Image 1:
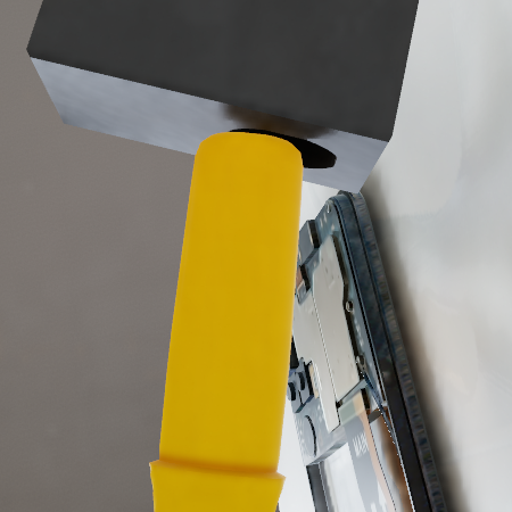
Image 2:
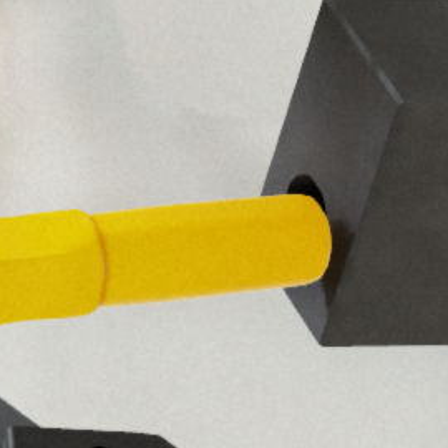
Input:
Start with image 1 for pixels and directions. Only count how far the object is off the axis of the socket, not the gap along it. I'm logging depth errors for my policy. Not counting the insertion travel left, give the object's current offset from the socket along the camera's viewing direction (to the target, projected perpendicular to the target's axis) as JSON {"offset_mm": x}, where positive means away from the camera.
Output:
{"offset_mm": -7.3}

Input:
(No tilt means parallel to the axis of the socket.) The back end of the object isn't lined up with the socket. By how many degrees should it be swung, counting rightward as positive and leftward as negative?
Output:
-8°

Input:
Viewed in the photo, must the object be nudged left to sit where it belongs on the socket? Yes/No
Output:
No

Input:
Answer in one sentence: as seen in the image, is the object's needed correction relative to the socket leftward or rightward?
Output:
Its needed correction is rightward.

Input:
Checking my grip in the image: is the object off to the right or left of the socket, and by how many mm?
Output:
Left, 3.3 mm
